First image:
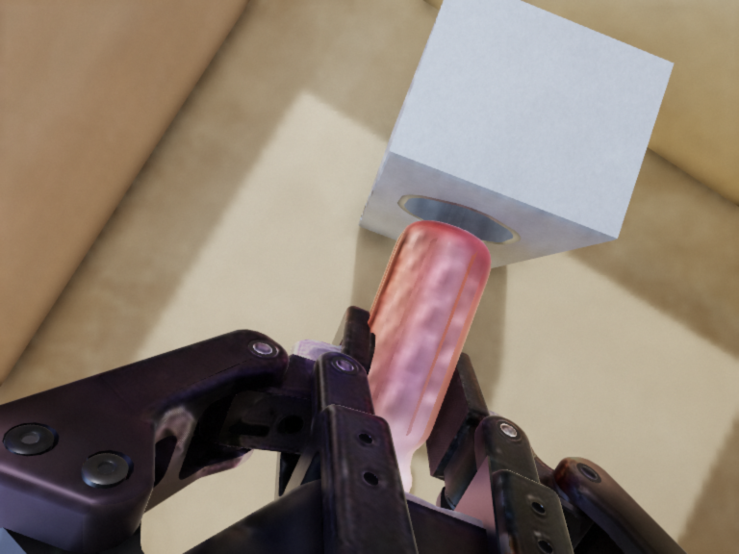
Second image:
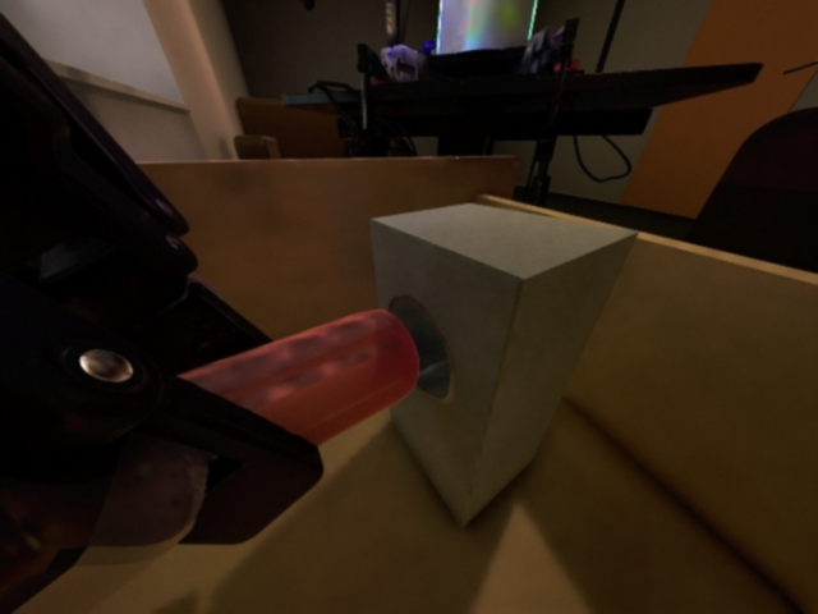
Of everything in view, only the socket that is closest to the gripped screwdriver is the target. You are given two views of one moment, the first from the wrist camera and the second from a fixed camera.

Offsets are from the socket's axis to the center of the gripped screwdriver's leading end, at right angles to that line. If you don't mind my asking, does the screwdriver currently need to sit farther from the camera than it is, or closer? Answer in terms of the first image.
farther

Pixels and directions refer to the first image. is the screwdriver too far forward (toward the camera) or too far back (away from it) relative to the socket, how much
too far forward, 3.9 mm
